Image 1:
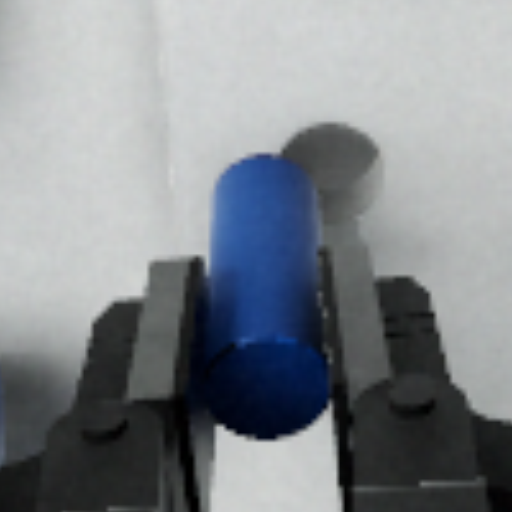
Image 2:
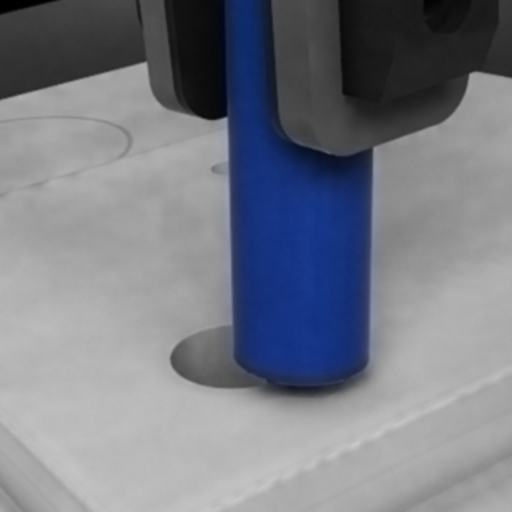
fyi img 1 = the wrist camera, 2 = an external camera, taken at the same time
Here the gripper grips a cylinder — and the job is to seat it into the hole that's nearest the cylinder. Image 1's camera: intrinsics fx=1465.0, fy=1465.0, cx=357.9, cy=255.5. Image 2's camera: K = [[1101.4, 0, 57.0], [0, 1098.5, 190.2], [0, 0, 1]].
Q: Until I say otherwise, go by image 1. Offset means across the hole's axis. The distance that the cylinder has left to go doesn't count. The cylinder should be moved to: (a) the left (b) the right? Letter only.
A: b
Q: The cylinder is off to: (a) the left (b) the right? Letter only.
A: a
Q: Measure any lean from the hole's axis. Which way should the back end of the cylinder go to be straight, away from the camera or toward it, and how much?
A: Toward the camera, 4.4 degrees.
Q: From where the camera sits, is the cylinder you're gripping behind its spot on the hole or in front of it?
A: Behind
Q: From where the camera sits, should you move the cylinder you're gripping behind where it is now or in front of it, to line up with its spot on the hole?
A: In front
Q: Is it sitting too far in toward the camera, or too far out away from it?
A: Too far out away from it
